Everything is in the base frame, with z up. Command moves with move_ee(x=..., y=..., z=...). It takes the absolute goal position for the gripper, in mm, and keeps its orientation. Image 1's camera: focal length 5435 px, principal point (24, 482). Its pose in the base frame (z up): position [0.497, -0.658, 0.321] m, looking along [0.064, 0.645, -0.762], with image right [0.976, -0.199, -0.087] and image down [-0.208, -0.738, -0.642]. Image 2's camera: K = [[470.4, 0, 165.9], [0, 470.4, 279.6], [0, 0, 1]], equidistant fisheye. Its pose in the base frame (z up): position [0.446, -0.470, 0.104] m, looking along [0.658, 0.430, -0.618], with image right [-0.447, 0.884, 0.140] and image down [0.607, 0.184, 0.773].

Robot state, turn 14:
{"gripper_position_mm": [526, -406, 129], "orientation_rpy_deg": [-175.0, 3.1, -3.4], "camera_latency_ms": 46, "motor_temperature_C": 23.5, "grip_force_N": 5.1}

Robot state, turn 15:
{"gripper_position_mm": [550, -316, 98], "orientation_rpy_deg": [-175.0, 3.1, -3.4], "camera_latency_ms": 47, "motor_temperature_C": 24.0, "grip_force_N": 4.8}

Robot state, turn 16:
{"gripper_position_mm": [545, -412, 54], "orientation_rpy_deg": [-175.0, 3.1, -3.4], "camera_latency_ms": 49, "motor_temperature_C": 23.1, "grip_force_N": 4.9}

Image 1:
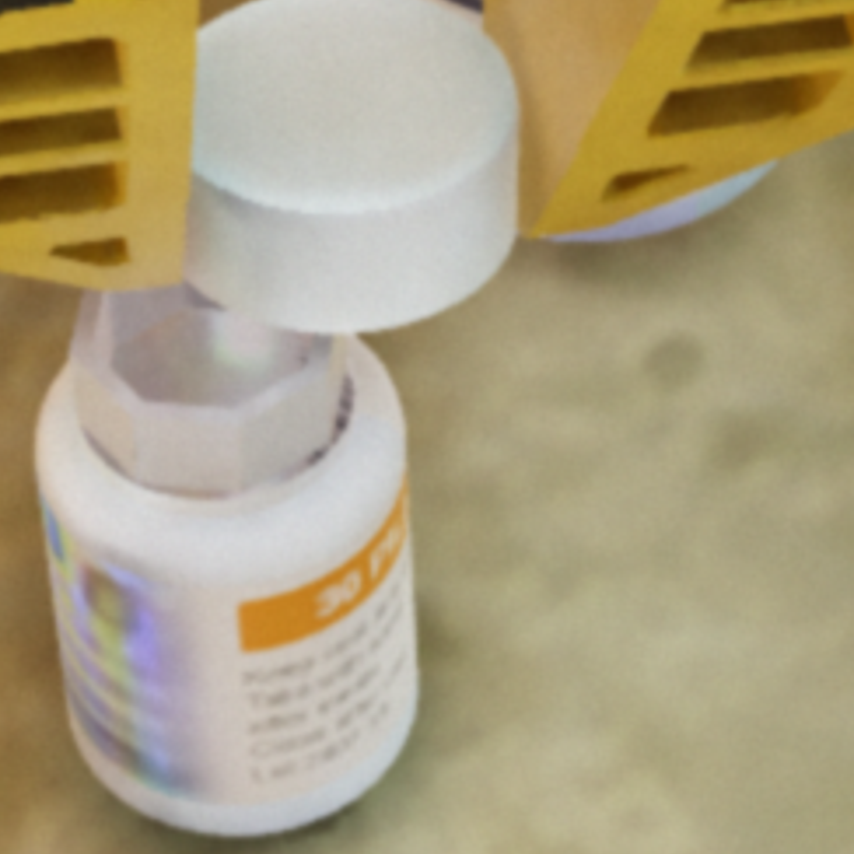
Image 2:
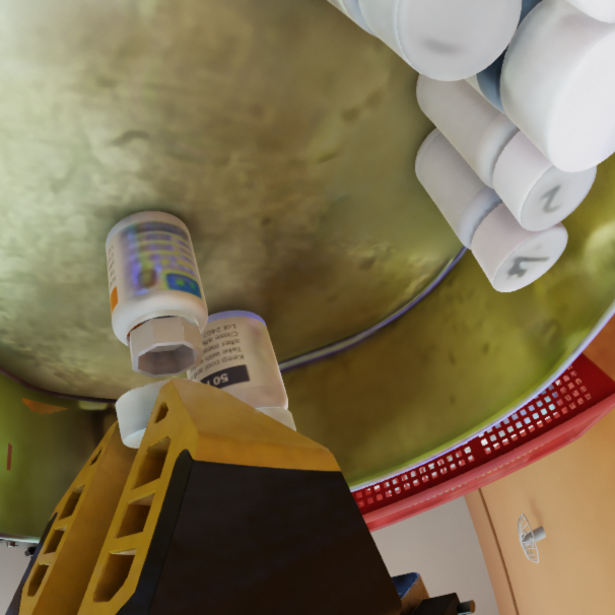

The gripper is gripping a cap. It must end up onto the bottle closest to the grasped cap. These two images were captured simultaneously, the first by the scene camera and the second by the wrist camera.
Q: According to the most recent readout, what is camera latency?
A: 49 ms
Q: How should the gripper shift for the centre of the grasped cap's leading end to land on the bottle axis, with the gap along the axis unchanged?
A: move_ee(x=535, y=-414, z=54)
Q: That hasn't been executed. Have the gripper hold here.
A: move_ee(x=545, y=-412, z=54)
